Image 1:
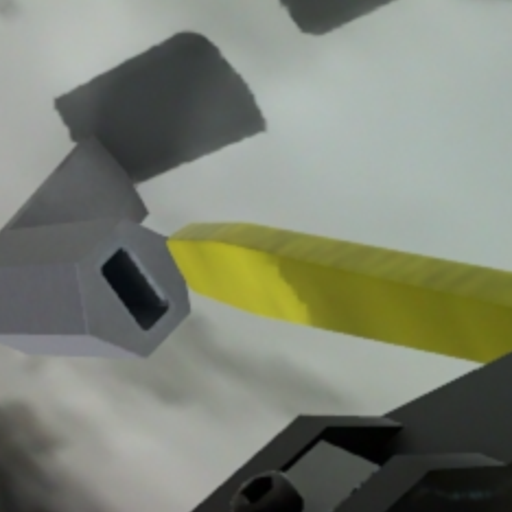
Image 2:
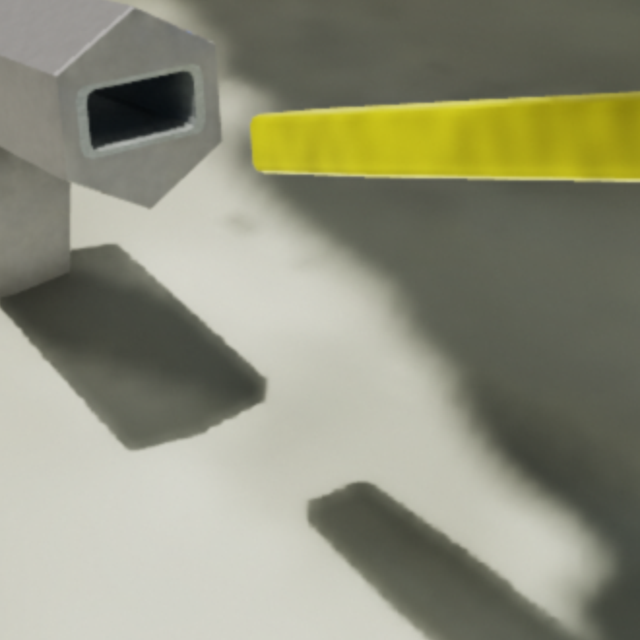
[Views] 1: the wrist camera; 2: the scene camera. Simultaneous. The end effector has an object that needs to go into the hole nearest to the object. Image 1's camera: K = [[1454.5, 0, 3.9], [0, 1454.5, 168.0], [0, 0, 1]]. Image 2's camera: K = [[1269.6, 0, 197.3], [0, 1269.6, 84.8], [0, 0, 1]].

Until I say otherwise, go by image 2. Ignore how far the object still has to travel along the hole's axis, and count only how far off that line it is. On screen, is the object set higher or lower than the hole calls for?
higher
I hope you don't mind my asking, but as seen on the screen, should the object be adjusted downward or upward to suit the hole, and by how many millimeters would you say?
Downward, 2.3 mm
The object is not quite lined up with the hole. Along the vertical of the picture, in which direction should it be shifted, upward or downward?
Downward
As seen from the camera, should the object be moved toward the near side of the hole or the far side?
near
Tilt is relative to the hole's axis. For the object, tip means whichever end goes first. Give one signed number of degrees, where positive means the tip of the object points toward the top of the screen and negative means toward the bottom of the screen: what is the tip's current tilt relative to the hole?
-11.2
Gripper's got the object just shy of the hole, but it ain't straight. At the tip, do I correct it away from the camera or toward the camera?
Toward
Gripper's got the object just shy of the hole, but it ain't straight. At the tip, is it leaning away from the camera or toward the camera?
Away
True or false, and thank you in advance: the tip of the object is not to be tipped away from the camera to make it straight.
True
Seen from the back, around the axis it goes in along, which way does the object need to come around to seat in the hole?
Counterclockwise
